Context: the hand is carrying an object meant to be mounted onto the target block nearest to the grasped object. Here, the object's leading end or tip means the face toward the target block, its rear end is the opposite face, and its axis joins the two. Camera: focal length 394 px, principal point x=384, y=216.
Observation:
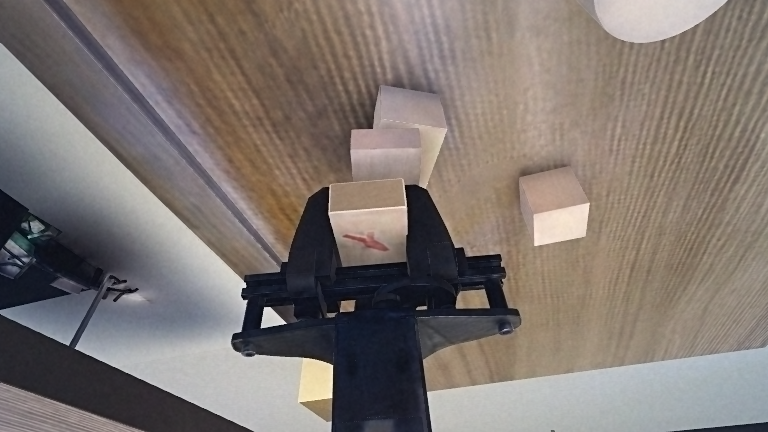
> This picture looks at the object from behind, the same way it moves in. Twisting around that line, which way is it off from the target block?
Counterclockwise.
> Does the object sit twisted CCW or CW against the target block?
It sits twisted 3° CCW.
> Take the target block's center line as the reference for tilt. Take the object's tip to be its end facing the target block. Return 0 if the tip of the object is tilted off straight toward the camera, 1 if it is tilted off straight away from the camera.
0
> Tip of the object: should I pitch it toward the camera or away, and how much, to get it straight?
Away, 4°
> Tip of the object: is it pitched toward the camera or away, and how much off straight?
Toward, 4°
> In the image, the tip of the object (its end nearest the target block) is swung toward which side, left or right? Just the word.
left
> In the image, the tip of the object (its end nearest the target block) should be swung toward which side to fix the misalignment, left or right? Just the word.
right
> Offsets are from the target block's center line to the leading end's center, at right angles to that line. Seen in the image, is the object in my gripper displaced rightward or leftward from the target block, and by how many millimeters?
Leftward, 6.5 mm
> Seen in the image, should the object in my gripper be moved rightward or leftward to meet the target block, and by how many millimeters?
Rightward, 6.5 mm
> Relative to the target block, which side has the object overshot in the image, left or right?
Left
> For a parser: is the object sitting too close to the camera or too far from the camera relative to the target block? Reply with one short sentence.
It is too far from the camera.
